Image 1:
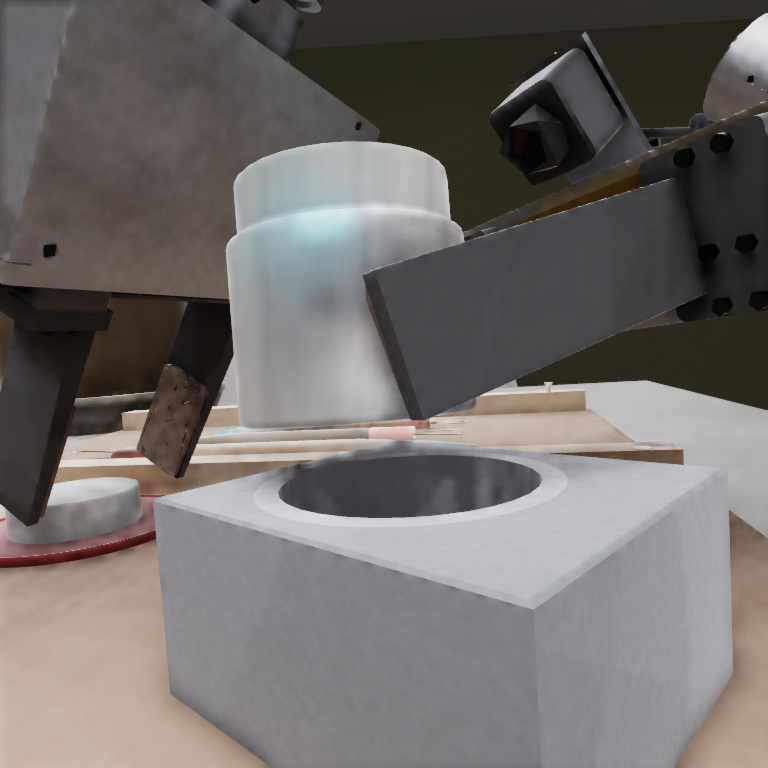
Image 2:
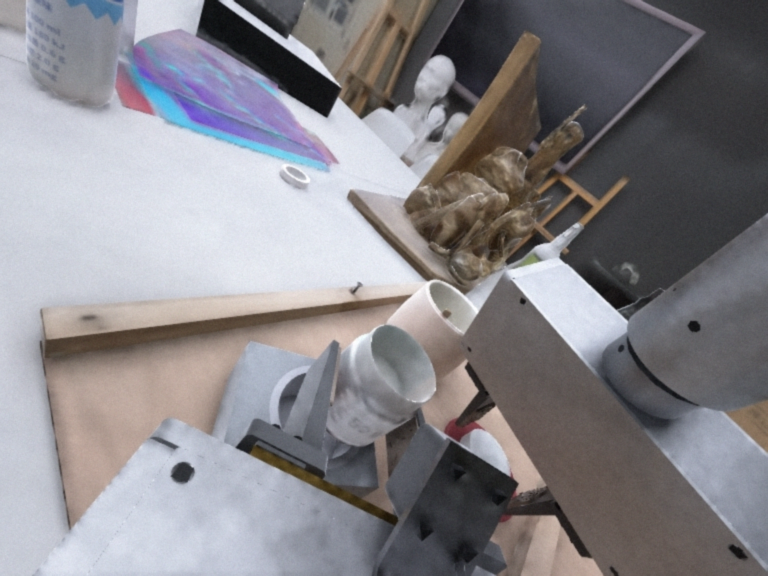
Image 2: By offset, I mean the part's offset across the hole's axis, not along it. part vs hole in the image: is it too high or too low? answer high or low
low
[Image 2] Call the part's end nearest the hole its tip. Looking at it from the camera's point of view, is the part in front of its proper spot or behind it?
behind
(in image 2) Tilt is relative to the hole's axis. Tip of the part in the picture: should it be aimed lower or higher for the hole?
lower
